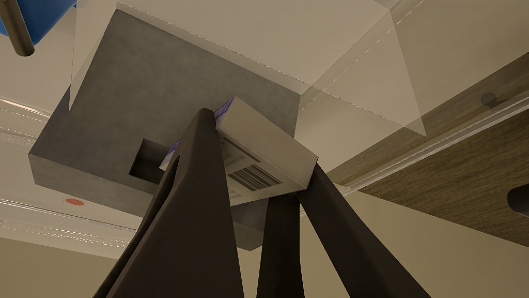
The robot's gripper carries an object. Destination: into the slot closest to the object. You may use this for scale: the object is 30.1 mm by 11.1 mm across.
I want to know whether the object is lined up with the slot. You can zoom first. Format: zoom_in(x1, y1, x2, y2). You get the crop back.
zoom_in(90, 40, 330, 280)
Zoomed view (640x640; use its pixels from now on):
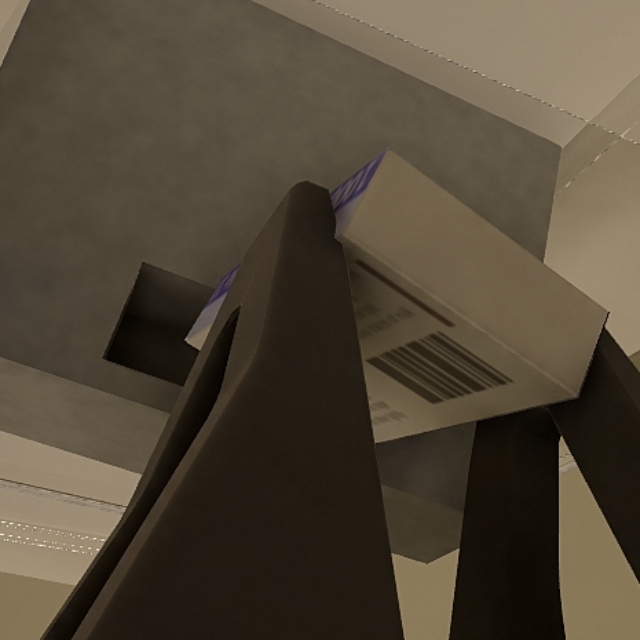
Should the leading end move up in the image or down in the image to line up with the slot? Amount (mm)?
up, 2.2 mm
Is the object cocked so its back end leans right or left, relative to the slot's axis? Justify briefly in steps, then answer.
Leading end at [292, 364]
50 mm back along its center line: [470, 282]
If it were straight, that would be at [427, 193]
The difference has a component of 49.6 px right
At about 9.02 px/mm, that's 49.6 / 9.02 = 5.5 mm
Its back end leans asin(5.5 / 50) = 6° that way, so its leading end points left
So: right
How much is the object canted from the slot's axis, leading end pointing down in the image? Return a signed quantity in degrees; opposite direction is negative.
-10
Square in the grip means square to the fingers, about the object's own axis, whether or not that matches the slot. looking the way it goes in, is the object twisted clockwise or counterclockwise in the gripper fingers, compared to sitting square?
clockwise
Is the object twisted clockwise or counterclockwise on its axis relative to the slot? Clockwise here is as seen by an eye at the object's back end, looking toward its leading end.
clockwise
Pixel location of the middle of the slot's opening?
[241, 351]
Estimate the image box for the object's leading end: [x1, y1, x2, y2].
[183, 277, 389, 448]
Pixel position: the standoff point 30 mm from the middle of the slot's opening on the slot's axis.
[300, 261]
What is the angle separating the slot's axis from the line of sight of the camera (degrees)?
26°
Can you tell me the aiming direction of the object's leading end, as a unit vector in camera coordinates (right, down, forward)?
[-0.52, 0.23, 0.82]
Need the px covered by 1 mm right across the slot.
6.8
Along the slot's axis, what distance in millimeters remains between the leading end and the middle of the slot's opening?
3.5 mm
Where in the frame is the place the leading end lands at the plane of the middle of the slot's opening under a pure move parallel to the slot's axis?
[285, 372]
